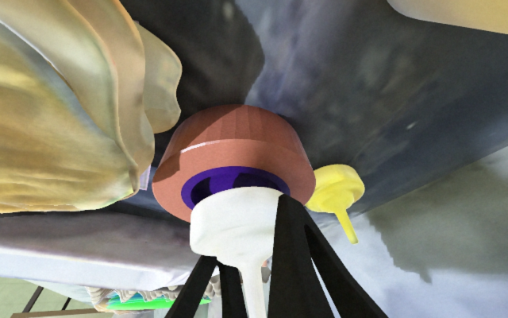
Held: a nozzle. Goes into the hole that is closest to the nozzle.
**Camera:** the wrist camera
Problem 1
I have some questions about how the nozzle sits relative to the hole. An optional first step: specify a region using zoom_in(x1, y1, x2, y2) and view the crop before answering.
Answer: zoom_in(120, 28, 410, 318)
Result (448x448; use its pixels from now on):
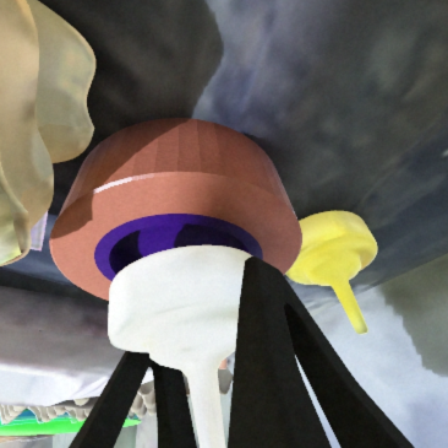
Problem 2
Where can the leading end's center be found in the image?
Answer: [189, 282]
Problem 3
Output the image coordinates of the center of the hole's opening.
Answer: [182, 265]
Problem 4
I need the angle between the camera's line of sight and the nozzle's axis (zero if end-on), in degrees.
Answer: 67.6
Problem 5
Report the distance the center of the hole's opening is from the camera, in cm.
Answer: 10.6 cm
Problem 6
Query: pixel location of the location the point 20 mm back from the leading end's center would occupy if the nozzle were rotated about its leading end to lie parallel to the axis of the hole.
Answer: [191, 340]
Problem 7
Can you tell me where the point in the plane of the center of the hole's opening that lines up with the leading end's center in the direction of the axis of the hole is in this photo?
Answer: [189, 260]
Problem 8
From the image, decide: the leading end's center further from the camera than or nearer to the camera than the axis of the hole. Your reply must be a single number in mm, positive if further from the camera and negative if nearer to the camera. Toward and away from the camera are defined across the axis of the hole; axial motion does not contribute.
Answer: -4.4
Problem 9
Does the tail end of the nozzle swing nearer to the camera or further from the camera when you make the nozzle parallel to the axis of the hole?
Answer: Nearer
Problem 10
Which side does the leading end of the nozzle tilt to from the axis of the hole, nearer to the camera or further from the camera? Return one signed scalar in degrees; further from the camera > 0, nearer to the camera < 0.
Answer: -3.4
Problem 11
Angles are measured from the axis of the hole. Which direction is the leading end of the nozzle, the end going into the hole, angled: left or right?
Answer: left
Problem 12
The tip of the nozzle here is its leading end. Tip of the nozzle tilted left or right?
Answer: Left
